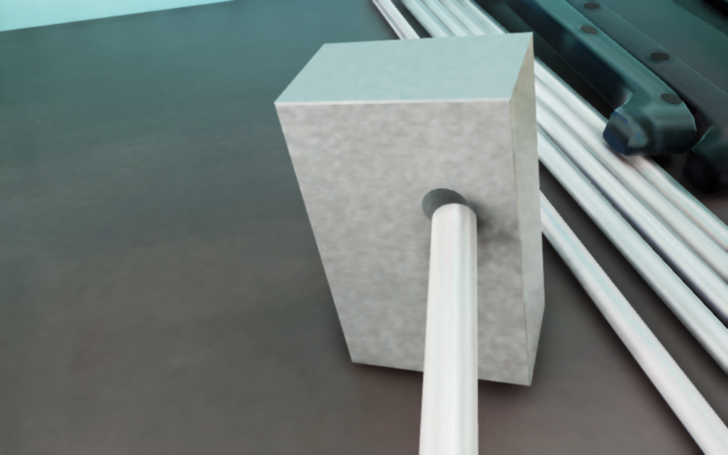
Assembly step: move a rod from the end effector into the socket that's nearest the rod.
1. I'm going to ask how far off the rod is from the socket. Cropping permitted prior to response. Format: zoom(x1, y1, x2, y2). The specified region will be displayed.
zoom(350, 140, 570, 360)
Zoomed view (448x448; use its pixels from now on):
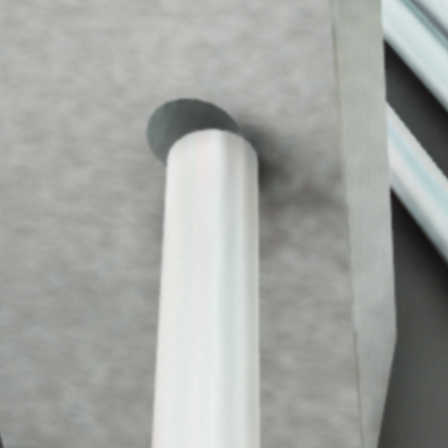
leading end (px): (212, 160)
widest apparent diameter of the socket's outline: 100 px
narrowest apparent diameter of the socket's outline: 77 px
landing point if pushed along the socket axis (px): (218, 143)
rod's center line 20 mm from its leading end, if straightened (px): (175, 264)
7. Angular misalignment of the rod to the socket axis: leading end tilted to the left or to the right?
left
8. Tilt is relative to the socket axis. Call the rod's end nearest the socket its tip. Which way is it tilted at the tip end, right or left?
left
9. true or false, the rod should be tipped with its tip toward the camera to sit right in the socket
false
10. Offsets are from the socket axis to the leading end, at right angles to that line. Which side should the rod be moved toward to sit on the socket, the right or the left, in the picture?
left
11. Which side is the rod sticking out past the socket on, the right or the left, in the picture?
right
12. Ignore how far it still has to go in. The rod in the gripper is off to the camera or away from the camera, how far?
To the camera, 0.8 mm.
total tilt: 14 degrees
